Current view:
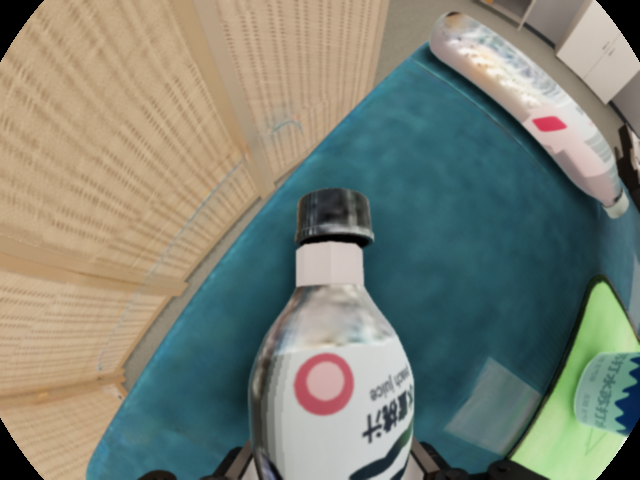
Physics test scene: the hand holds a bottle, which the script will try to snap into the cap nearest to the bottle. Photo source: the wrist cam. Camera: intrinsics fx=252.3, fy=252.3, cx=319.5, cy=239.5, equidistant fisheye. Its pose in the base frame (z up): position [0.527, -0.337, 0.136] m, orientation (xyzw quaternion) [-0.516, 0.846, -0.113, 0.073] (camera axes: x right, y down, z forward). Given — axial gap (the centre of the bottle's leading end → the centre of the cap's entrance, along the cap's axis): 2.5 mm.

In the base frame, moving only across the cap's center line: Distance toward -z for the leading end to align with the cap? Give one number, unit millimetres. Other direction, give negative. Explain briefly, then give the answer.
Move to the right ≈ 2.3 mm, along [-0.45, -0.89, 0.05]
Move further from the camera ≈ -0.8 mm, along [-0.02, -0.04, -1.00]
z: 2.3 × 0.05 + -0.8 × -1.0 = 0.9 mm
Final answer: -0.9
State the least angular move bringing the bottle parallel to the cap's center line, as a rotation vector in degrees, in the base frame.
[0, 0, 0]
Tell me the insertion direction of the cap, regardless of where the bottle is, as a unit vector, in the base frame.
[0.89, -0.45, 0.00]
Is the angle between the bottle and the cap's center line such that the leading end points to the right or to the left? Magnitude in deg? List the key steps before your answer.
Leading end at (329, 250)
50 mm back along its center line: (331, 368)
If it were straight, that would be at (331, 369)
The difference has a component of 0.2 px to the right
At about 2.46 px/mm, that's 0.2 / 2.46 = 0.1 mm
Its tail end leans asin(0.1 / 50) = 0° that way
Final answer: 0°
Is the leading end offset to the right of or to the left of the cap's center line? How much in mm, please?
2.3 mm left
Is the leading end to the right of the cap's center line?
no
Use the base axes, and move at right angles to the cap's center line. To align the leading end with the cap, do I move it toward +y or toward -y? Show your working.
Move to the right ≈ 2.3 mm, along [-0.45, -0.89, 0.05]
Move further from the camera ≈ -0.8 mm, along [-0.02, -0.04, -1.00]
y: 2.3 × -0.89 + -0.8 × -0.04 = -2.0 mm
Final answer: -y
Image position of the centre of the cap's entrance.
(334, 243)
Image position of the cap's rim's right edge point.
(369, 242)
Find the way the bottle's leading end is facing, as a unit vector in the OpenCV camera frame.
[-0.01, -0.96, 0.27]
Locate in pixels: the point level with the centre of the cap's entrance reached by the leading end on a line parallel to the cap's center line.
(329, 244)
